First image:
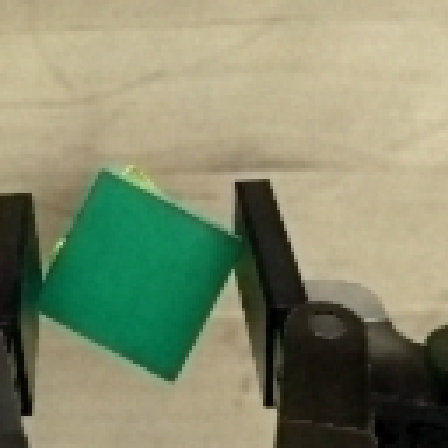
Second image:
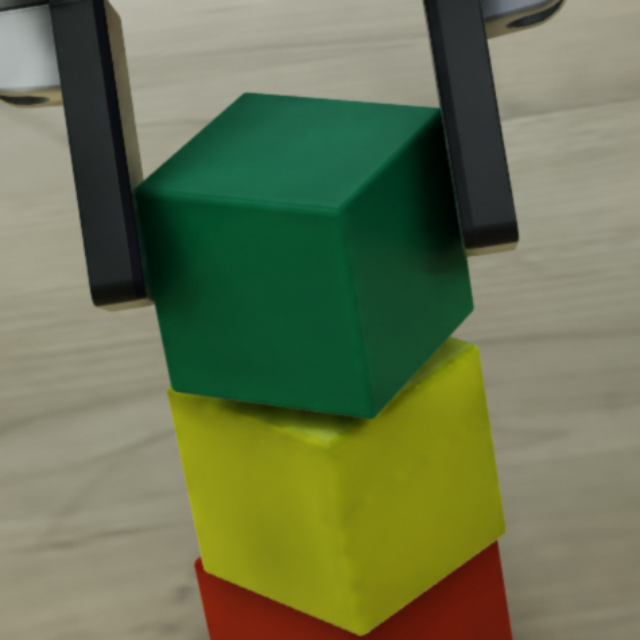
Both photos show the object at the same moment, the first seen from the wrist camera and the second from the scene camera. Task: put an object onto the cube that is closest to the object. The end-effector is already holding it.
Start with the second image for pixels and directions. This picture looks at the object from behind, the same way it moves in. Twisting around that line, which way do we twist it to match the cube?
Clockwise.
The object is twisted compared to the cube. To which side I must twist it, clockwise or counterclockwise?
Clockwise
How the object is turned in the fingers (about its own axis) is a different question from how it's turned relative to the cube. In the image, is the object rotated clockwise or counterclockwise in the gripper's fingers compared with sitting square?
clockwise
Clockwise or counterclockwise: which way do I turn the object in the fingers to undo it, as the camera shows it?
counterclockwise
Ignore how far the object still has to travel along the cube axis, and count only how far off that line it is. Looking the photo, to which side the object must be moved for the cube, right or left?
Left
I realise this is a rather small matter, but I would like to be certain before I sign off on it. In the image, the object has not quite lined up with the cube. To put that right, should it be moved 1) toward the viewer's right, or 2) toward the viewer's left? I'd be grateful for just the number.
2
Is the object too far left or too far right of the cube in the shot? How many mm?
Right, 0.7 mm
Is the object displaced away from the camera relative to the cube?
No
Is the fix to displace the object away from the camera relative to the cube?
Yes
